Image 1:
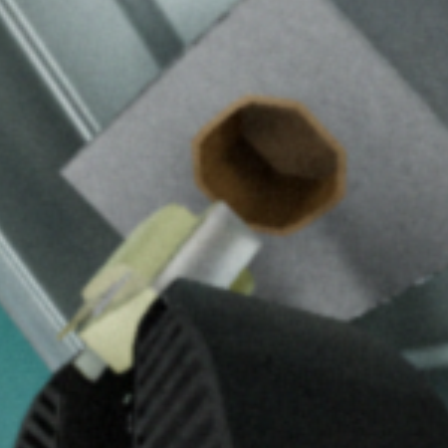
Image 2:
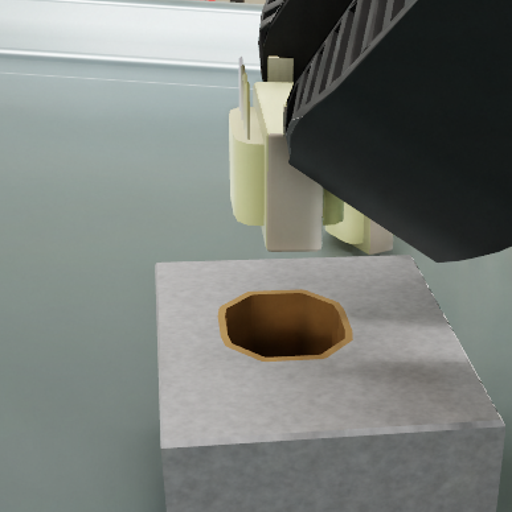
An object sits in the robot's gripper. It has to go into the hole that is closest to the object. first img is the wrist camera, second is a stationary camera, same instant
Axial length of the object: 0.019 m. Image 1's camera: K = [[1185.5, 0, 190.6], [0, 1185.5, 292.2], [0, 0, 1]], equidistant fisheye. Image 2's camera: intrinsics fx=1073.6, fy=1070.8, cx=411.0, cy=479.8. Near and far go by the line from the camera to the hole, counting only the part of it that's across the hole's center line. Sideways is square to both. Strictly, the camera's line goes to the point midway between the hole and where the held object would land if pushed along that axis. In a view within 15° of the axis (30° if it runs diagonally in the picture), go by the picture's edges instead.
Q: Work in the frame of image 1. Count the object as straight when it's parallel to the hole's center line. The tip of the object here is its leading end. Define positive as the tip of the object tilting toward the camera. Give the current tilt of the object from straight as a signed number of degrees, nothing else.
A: 5.1
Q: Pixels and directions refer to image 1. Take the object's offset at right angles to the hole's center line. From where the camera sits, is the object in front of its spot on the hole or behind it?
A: behind
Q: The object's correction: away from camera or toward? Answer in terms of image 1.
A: Toward the camera.
